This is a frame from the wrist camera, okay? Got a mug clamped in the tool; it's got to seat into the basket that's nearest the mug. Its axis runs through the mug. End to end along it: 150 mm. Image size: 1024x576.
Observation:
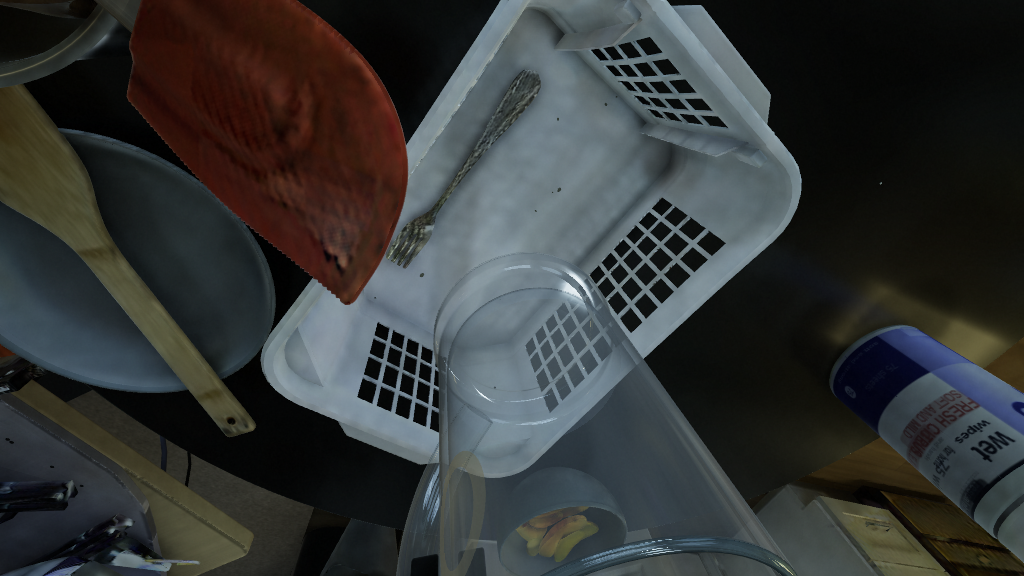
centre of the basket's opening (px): (530, 289)
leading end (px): (521, 332)
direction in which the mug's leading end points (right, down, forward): [-0.15, -0.43, 0.89]
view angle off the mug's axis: 32.7°
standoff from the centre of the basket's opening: 18 mm
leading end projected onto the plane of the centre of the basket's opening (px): (516, 313)
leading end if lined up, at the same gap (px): (536, 307)
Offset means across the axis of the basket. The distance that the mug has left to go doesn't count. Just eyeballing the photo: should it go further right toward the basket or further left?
It should go further right.
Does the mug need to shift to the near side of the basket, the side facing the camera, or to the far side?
near
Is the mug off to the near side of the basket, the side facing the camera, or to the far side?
far
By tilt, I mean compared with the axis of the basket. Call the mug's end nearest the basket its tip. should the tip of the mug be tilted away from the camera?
no
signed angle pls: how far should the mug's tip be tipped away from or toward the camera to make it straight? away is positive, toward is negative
-4.2°
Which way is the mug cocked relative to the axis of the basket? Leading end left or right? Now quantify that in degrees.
1.6° left
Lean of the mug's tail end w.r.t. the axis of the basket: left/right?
right
